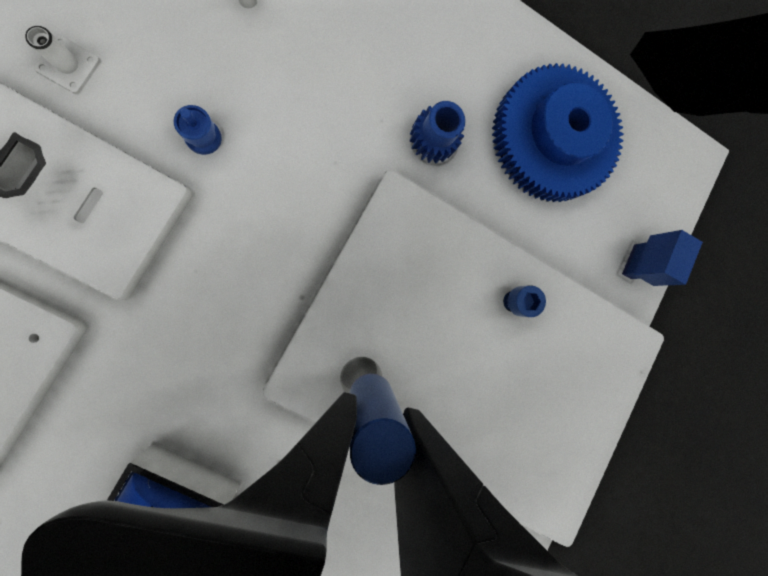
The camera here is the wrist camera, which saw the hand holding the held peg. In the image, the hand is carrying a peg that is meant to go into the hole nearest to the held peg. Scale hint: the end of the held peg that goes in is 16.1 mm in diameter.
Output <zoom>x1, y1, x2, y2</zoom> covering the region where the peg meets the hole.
<zoom>290, 330, 450, 490</zoom>
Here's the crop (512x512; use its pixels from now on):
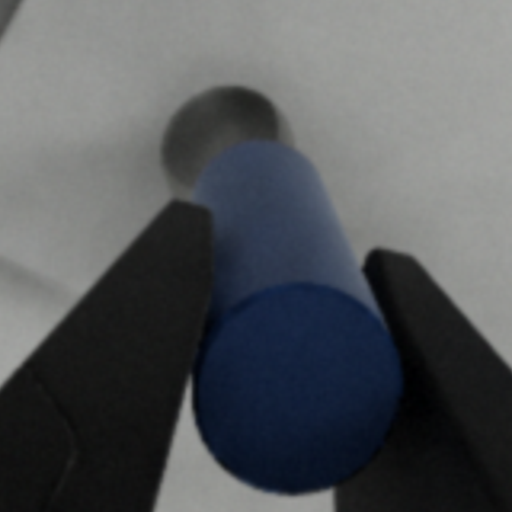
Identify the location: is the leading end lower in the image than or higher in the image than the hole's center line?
Lower
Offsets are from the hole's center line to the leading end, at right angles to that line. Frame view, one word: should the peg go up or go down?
up
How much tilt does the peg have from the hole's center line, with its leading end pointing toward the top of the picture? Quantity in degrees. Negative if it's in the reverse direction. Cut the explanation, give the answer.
1
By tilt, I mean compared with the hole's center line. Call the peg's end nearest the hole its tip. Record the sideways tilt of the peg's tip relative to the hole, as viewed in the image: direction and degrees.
Right, 4°
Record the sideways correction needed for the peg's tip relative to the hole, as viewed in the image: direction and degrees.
Left, 4°
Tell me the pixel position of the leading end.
(259, 207)
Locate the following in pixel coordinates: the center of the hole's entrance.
(228, 153)
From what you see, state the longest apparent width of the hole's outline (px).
135
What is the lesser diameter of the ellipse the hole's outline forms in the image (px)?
129
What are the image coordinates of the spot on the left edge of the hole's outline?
(161, 155)
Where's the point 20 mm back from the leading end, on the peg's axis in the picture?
(270, 262)
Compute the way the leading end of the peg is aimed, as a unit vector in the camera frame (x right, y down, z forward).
[-0.09, 0.01, 1.00]
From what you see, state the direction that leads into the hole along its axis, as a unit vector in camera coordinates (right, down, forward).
[-0.17, 0.03, 0.99]
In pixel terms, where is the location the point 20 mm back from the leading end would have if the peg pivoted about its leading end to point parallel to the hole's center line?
(285, 257)
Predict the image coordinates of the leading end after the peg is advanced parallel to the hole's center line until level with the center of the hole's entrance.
(244, 180)
